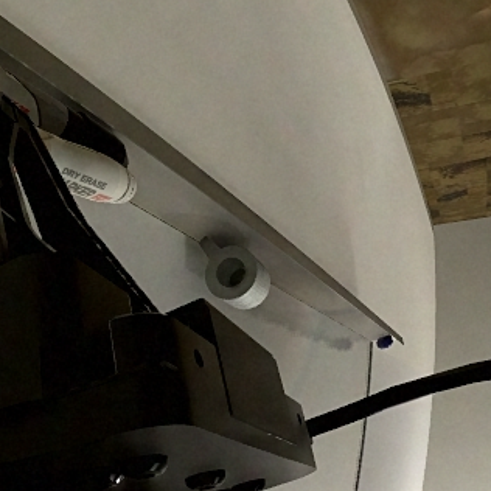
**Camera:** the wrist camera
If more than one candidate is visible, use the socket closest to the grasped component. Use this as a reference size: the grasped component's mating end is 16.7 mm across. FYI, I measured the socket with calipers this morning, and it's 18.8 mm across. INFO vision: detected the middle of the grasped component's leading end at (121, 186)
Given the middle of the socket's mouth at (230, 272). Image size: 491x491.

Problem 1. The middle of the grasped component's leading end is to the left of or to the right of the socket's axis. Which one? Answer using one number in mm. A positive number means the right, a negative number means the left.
0.1

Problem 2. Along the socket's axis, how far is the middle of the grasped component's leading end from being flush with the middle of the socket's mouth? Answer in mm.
Unclear at this size: probably 124 to 162 mm. A closer look would help.

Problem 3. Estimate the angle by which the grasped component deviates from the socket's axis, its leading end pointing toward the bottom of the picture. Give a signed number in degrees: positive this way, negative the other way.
-10.4

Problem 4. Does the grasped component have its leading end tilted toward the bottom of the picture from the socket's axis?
no

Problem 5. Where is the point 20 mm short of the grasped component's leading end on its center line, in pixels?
(97, 177)

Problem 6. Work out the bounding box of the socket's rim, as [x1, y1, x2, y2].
[216, 257, 245, 287]
